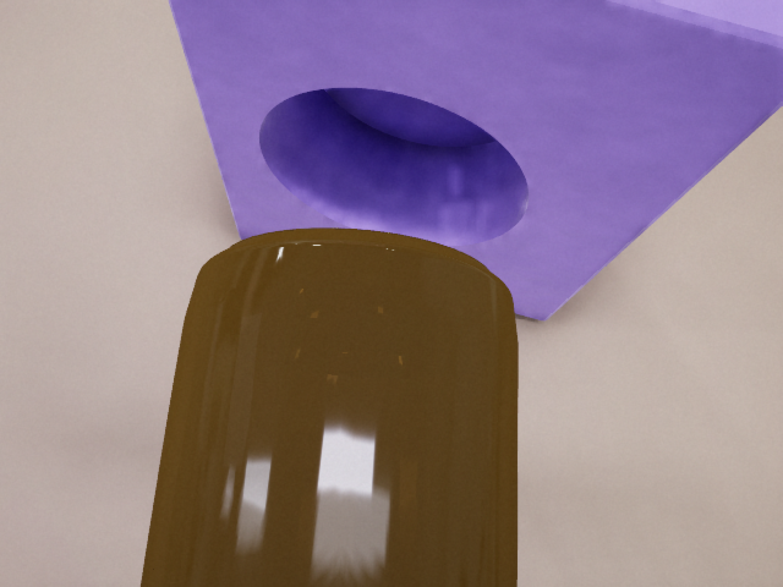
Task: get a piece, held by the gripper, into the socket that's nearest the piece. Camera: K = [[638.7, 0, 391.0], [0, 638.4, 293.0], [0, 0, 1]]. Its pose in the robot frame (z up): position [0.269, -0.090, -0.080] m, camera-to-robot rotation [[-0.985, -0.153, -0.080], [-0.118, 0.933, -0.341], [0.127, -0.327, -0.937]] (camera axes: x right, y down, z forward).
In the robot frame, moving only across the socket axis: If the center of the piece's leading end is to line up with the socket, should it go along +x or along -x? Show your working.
Move right ≈ 1.0 mm, along [-0.99, 0.13, -0.02]
Move to the far side ≈ 12.0 mm, along [0.02, 0.00, -1.00]
x: 1.0 × -0.99 + 12.0 × 0.02 = -0.8 mm
Answer: -x
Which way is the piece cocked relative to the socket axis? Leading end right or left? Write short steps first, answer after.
Leading end at (357, 279)
30 mm back along its center line: (342, 460)
If it were straight, that would be at (307, 454)
The difference has a component of 36.0 px right
At about 6.44 px/mm, that's 36.0 / 6.44 = 5.6 mm
Its rear end leans asin(5.6 / 30) = 11° that way, so its leading end points left
Answer: Left
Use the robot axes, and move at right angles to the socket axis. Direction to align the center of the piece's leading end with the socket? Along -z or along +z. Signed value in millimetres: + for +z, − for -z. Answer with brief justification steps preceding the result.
Move right ≈ 1.0 mm, along [-0.99, 0.13, -0.02]
Move to the far side ≈ 12.0 mm, along [0.02, 0.00, -1.00]
z: 1.0 × -0.02 + 12.0 × -1.0 = -12.0 mm
Answer: -12.0
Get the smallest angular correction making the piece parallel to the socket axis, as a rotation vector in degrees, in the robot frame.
[3, 0, -11]
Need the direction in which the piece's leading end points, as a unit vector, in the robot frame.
[0.06, -1.00, 0.06]
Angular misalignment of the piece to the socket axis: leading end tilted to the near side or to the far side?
Near side
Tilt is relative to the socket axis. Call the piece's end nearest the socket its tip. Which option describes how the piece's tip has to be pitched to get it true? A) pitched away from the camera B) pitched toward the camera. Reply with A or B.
A
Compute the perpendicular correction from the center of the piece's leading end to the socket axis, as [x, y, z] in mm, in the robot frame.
[-0.8, 0.1, -12.0]
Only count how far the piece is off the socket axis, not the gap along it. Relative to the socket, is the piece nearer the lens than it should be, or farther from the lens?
Nearer
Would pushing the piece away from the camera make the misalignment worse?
No
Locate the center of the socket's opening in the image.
(391, 181)
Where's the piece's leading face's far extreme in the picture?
(347, 313)
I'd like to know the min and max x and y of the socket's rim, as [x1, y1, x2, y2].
[259, 88, 528, 246]
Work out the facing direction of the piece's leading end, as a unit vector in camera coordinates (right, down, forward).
[0.07, -0.96, 0.28]
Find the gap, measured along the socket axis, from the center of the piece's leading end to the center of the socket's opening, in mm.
27.0 mm
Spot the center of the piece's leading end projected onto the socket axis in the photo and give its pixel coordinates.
(357, 302)
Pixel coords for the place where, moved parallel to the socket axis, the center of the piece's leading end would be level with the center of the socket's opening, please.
(395, 147)
